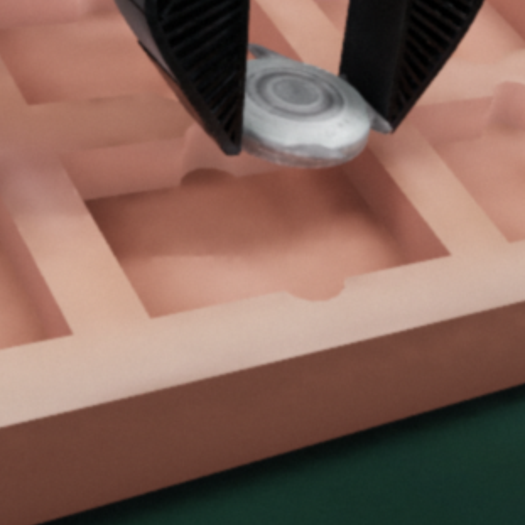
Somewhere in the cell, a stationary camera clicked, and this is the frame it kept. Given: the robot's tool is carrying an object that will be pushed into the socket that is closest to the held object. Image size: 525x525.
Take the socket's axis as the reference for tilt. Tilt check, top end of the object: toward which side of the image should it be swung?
Left

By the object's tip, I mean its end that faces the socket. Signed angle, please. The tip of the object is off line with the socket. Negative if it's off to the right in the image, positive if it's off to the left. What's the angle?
2°

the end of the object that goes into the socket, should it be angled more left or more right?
right

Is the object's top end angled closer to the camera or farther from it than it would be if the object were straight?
It's angled farther from the camera.

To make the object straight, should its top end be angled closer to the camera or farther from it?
It should be angled closer to the camera.

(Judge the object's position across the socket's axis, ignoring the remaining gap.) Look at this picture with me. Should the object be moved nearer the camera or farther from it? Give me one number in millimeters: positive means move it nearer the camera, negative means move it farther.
+24.0 mm

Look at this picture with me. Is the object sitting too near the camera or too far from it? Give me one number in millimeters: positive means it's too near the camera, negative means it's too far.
-24.0 mm

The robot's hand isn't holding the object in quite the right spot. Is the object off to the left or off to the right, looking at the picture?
It's off to the right.

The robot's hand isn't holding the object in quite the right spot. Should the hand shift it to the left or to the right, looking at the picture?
It should shift it to the left.
